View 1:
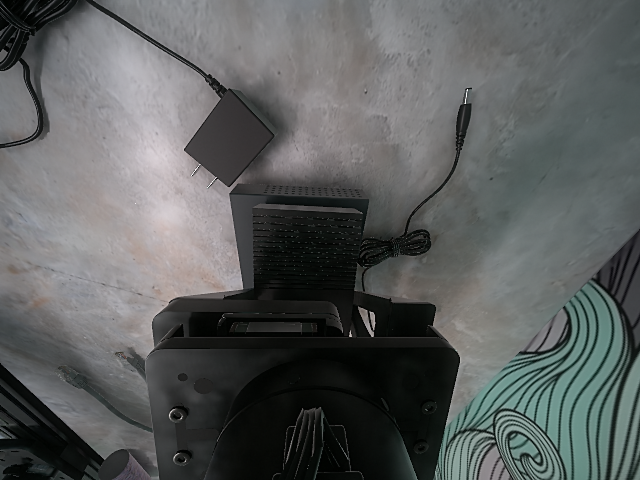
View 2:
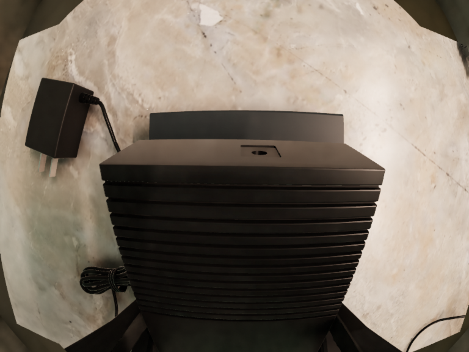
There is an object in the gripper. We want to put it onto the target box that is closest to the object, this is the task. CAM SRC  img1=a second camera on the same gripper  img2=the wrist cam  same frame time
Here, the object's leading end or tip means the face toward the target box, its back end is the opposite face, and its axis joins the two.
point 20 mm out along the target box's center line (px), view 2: (247,283)

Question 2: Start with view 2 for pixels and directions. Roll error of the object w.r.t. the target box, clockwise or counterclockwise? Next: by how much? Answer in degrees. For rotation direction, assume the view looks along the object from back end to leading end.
1° clockwise
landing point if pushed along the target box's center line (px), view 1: (303,275)
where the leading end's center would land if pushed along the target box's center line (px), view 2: (238,274)
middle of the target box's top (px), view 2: (246,264)
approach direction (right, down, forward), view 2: [0.02, -0.08, 1.00]

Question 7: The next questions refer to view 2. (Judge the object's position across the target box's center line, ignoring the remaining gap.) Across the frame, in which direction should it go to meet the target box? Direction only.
right

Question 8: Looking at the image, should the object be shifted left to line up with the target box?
No
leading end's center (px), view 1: (303,294)
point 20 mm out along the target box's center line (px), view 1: (298,297)

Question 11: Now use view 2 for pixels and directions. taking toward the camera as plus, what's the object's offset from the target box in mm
-5.9 mm

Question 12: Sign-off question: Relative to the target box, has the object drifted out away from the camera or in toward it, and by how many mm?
Out away from the camera, 5.9 mm

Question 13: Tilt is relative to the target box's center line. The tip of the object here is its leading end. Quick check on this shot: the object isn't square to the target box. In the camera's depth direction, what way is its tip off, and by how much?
Toward the camera, 16°
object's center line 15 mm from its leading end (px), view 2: (238,323)
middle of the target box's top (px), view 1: (299,281)
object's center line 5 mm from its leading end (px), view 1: (303,297)
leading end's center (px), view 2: (238,297)
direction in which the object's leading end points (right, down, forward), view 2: [0.03, -0.36, 0.93]
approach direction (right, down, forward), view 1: [-0.05, -0.52, 0.85]
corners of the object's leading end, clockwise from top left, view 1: (260,203), (353,208), (338,366), (261,367)

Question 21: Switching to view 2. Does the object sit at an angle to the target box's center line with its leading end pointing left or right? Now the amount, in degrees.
1° right

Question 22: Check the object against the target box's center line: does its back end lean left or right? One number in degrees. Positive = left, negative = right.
+1
